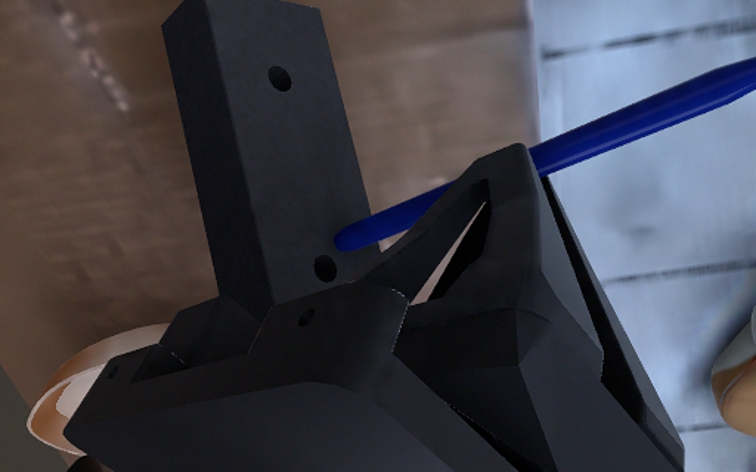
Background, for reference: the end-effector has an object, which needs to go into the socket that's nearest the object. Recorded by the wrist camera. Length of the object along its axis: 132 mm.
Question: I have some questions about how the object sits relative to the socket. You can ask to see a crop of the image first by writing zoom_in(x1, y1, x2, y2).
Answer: zoom_in(270, 160, 420, 310)
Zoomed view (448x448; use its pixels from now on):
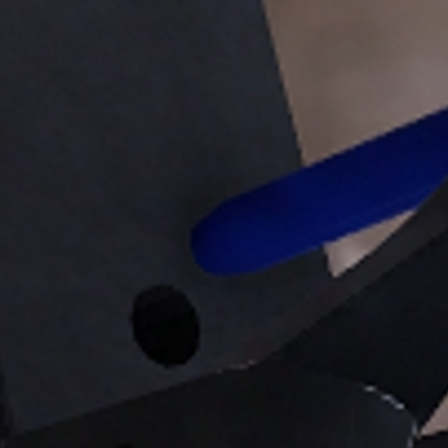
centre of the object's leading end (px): (211, 248)
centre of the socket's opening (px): (165, 325)
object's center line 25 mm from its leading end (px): (396, 173)
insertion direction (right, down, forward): [-0.67, 0.26, 0.69]
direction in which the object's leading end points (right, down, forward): [-0.74, 0.30, 0.60]
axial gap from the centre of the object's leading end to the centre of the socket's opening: 0.8 mm
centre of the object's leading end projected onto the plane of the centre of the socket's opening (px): (206, 250)
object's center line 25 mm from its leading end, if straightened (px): (377, 180)

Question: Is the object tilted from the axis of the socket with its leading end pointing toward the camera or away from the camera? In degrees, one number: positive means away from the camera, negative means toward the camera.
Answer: -7

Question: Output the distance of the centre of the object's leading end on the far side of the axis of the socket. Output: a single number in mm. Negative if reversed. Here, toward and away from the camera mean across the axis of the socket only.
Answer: +8.8

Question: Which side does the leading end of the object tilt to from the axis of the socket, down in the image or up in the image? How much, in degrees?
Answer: 0°

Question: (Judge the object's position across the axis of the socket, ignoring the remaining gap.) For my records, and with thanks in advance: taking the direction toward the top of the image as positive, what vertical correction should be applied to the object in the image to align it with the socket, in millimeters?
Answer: -5.6 mm

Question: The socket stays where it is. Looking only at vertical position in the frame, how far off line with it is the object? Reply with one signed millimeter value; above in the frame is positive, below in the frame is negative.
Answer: +5.6 mm
